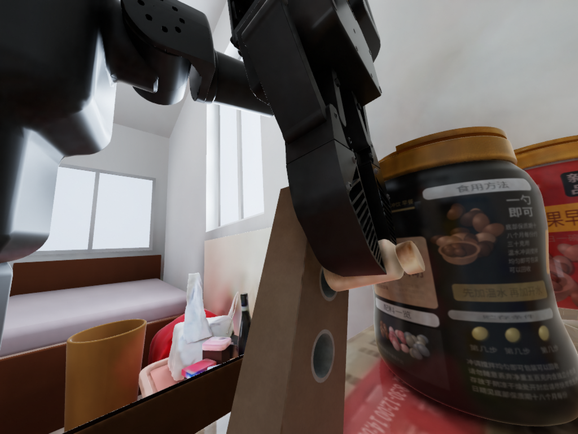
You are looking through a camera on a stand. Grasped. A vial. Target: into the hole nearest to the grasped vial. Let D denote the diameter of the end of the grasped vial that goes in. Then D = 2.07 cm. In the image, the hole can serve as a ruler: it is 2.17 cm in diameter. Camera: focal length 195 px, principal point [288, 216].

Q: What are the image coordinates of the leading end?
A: [332, 274]
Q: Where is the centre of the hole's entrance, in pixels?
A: [329, 279]
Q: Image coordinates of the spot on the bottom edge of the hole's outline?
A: [330, 297]
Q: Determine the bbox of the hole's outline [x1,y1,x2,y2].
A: [321, 263, 337, 297]
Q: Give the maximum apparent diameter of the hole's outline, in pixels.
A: 35
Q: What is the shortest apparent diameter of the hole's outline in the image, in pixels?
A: 16
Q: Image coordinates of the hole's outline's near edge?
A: [320, 279]
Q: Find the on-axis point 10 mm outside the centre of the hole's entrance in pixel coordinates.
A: [344, 280]
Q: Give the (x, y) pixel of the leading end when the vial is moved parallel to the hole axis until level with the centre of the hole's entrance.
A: [324, 274]
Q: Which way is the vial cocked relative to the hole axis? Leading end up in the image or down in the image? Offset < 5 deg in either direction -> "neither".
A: down
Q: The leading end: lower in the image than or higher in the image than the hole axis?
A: higher
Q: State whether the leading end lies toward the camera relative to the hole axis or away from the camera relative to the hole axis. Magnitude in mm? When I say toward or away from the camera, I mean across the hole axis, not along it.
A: 7.0 mm toward
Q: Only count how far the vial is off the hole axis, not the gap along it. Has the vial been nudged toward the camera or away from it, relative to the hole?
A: Toward it
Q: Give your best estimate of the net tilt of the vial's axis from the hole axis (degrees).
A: 14
